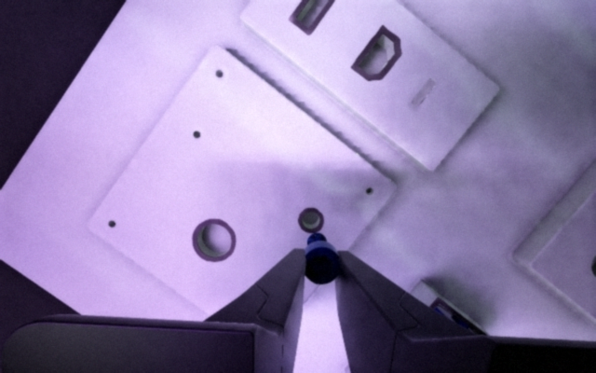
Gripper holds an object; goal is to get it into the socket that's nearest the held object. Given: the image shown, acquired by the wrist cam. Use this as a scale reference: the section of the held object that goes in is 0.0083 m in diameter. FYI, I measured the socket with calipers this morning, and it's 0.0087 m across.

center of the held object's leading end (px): [316, 241]
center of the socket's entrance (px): [311, 220]
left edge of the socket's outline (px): [302, 220]
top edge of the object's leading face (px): [316, 232]
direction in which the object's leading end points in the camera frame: [0.01, -0.10, 0.99]
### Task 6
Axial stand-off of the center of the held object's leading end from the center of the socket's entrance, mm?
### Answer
Can't tell exactly when looking along the axis: about 10 to 26 mm. A look from the side would settle it.
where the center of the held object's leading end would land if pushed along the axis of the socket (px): [314, 229]
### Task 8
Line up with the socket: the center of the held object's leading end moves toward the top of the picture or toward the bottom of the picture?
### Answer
up
